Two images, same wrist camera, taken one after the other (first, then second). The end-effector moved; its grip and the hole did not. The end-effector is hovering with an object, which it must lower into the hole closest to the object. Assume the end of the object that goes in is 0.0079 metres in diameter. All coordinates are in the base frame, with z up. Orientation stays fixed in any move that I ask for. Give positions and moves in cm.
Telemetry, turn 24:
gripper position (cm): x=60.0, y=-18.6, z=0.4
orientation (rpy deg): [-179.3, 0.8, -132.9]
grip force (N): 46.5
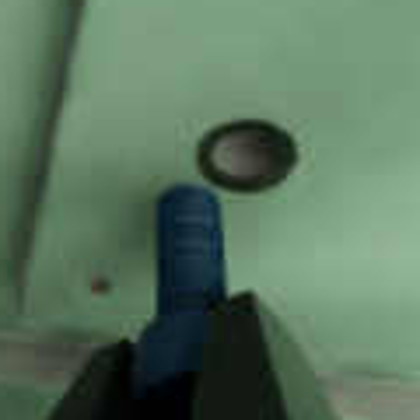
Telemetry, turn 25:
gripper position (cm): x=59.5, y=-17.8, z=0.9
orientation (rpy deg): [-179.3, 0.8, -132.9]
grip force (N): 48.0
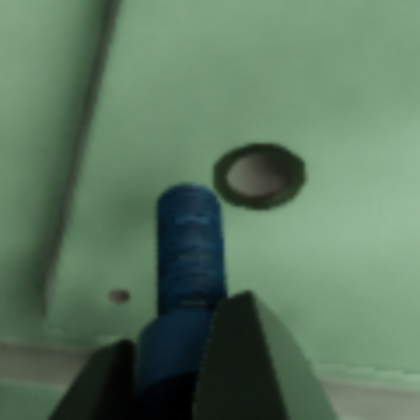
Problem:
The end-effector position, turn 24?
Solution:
x=60.0, y=-18.6, z=0.4
